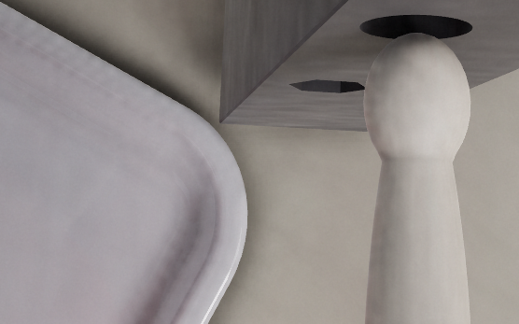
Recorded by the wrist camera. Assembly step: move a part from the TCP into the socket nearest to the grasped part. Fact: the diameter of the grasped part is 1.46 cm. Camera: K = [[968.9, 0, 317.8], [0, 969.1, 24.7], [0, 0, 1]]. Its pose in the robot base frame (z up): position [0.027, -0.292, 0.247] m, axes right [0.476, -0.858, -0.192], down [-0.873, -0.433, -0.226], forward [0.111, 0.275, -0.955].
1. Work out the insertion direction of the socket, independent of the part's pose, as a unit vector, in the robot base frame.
[0.89, 0.46, 0.00]
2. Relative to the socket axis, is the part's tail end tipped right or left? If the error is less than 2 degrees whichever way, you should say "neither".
neither
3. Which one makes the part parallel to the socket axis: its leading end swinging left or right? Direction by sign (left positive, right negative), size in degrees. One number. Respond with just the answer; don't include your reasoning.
0
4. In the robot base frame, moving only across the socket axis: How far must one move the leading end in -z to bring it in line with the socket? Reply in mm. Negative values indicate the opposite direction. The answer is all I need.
-3.0
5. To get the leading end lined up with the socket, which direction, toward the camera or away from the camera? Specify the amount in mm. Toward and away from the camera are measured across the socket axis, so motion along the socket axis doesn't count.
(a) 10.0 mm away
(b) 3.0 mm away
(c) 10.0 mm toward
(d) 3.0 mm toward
d
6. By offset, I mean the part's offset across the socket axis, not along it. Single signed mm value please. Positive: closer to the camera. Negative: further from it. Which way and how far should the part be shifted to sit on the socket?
3.0
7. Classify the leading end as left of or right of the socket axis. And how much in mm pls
right, 0.1 mm
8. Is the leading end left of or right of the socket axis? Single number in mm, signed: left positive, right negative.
-0.1
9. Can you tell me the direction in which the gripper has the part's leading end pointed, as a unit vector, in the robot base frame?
[0.88, 0.47, -0.01]
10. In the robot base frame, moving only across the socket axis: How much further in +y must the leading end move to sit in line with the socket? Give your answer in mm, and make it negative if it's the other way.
-0.2
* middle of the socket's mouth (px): [415, 28]
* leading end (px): [416, 33]
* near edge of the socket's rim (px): [415, 14]
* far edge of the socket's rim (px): [415, 40]
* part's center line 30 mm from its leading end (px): [417, 254]
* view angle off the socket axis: 77 degrees
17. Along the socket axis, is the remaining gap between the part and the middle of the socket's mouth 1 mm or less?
yes
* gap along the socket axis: 0.1 mm
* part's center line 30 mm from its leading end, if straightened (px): [415, 254]
